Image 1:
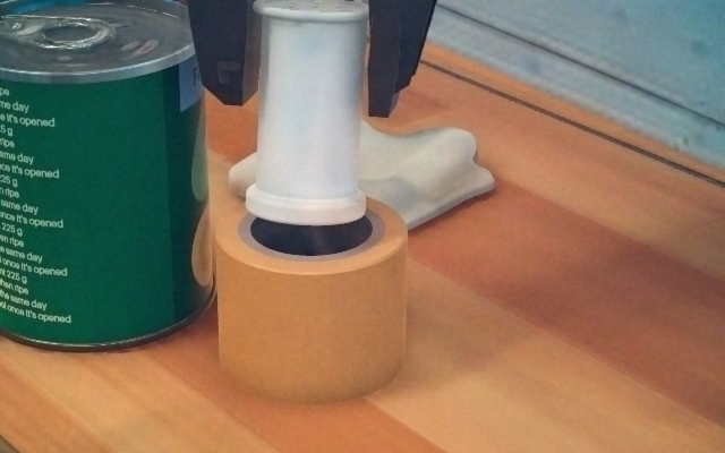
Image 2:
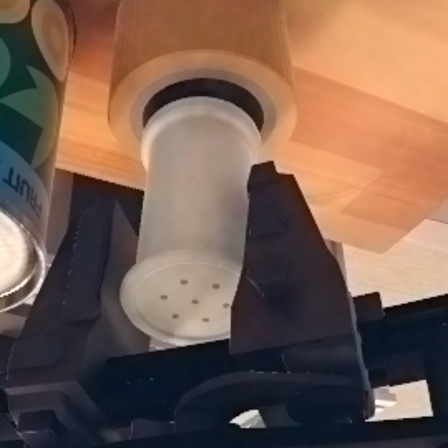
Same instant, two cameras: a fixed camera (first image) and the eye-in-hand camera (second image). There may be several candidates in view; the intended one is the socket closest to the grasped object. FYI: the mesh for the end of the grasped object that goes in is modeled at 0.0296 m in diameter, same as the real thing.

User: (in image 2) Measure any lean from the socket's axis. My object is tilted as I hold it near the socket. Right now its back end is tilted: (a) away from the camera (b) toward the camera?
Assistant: b
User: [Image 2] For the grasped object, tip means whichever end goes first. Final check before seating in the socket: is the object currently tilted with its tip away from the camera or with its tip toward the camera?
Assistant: It is tilted with its tip 12° away from the camera.
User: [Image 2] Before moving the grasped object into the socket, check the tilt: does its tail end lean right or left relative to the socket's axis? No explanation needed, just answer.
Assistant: left
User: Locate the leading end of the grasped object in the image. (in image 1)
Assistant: (305, 211)
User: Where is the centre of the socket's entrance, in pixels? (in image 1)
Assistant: (311, 228)
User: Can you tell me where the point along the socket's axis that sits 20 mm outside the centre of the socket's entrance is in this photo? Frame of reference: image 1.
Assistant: (311, 154)
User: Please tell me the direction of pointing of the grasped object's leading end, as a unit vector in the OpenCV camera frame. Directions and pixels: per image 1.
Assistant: [-0.06, 0.97, 0.25]
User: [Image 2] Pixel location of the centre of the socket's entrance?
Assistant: (203, 120)
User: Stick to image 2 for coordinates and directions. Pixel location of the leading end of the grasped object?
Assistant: (201, 143)
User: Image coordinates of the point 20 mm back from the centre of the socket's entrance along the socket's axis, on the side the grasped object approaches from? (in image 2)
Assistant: (204, 185)
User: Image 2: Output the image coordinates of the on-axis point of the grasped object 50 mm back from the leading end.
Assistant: (195, 300)
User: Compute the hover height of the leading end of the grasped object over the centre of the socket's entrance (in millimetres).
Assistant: 5.5 mm
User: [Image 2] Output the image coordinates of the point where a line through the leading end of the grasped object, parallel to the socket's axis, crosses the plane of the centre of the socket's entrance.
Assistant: (201, 126)
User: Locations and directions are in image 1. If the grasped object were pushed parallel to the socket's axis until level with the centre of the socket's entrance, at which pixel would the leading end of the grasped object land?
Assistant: (305, 231)
